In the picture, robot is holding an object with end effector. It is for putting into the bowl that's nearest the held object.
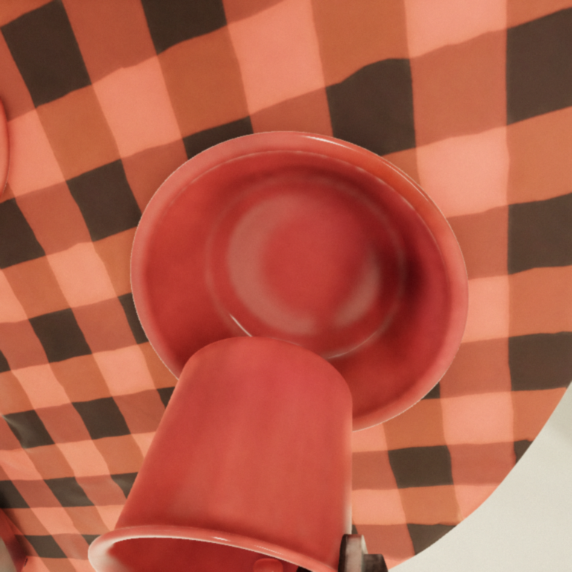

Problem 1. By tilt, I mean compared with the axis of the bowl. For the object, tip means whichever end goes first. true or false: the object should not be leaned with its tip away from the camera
false
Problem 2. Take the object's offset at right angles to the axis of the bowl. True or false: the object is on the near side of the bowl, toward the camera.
False
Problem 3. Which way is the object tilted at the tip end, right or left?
Left
